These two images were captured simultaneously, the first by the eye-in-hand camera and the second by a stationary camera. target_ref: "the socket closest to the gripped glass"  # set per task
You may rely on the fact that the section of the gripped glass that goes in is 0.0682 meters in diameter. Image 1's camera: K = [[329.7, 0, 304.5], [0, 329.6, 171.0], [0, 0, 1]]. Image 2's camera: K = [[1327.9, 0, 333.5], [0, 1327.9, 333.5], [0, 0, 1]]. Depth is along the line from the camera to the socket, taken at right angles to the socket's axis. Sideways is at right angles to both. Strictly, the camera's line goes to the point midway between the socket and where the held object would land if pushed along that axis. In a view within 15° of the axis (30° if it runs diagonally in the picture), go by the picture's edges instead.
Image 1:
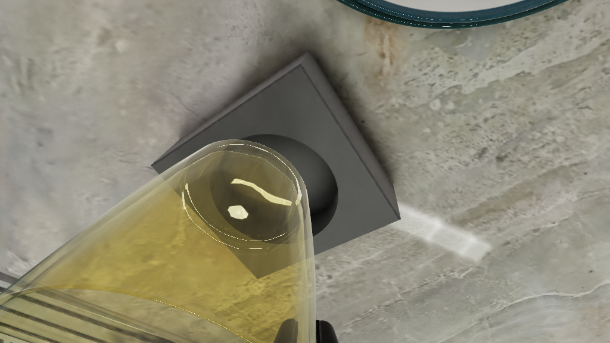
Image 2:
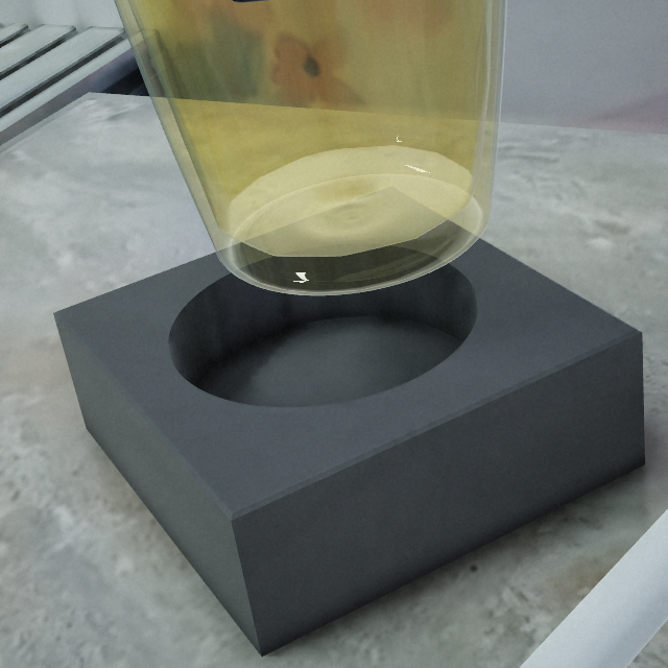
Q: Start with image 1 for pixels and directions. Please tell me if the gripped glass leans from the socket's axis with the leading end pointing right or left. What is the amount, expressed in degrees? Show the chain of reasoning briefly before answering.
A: Leading end at (245, 196)
50 mm back along its center line: (207, 275)
If it were straight, that would be at (206, 274)
The difference has a component of 1.4 px right
At about 2.87 px/mm, that's 1.4 / 2.87 = 0.5 mm
Its back end leans asin(0.5 / 50) = 1° that way, so its leading end points left
So: left, 1°

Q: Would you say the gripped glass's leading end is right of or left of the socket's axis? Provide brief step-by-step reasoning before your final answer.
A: Leading end at (245, 196), socket at (273, 194)
Gap along the axis ≈ 16.2 mm
Pushed straight in, it lands at (253, 179)
Its miss has a component of 23.7 px left
Scale that way ≈ 1.89 px/mm
Offset = 23.7 / 1.89 = 12.5 mm
So: left

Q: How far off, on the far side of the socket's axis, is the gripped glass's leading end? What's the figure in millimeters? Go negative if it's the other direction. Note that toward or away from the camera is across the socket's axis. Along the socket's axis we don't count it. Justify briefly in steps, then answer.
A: Image 1: leading end at (245, 196), socket at (273, 194)
Image 2: leading end at (353, 229), socket at (321, 317)
Let g be the gap along the axis, d the offset away from image 1's camera, and s the offset to the right in image 1
s ≈ -12.5 mm
In image 1 it looks 5.4 mm out along the axis: 0.58 g + 0.82 d + 0.05 s = 5.4
In image 2 it looks 18.2 mm out along the axis: 0.87 g + 0.27 d - 0.42 s = 18.2
Solving: g = 16.1 mm, d = -4.1 mm
So: -4.1

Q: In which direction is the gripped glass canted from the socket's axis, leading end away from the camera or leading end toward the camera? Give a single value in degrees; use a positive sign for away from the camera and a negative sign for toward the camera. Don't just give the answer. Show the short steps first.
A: If it were straight, the gripped glass would be seen about 37° from end-on
It's seen about 38° from end-on
Its back end leans 38 - 37 = 1° away from the camera, so its leading end points toward the camera
So: -1
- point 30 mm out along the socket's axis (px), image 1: (260, 229)
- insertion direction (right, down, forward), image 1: [0.12, -0.48, 0.87]
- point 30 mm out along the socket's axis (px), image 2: (301, 196)
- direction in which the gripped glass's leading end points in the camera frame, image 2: [0.15, 0.84, 0.51]
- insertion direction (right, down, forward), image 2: [0.14, 0.85, 0.51]
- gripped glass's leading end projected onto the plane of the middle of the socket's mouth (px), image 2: (362, 292)

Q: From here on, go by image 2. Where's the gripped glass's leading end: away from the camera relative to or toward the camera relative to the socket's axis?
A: away

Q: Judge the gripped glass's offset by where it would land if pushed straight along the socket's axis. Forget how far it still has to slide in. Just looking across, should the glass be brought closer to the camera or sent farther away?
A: closer
